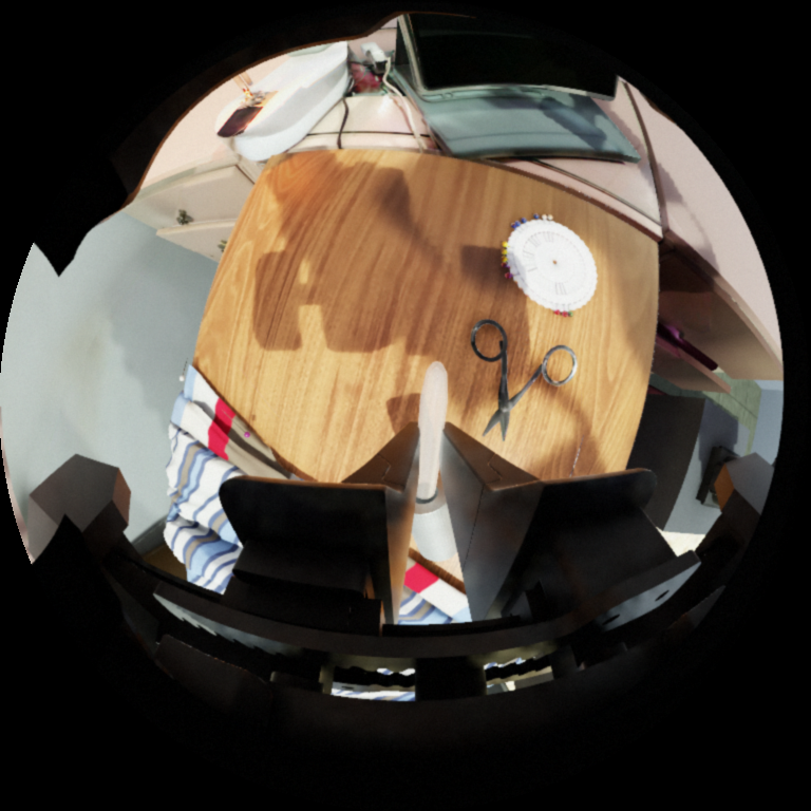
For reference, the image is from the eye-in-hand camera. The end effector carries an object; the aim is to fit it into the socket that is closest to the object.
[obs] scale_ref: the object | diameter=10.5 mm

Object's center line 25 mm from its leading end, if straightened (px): [412, 450]
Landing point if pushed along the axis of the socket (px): [425, 492]
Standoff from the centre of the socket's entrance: 2 mm
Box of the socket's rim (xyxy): [410, 482, 438, 503]
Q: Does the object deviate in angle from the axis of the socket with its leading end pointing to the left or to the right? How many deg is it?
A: 13° left
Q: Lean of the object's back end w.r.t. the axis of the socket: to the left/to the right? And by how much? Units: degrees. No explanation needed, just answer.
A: 13° right
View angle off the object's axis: 33°
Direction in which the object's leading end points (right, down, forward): [-0.01, 0.77, 0.64]
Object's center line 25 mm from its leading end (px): [428, 456]
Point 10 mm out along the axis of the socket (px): [420, 478]
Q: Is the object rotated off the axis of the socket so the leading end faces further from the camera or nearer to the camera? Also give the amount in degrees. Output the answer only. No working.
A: 12° further
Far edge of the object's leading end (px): [421, 480]
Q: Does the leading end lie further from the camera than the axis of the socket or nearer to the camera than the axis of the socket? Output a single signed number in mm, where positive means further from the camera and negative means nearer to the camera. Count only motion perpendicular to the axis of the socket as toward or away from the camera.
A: 0
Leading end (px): [424, 489]
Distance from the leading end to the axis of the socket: 0 mm
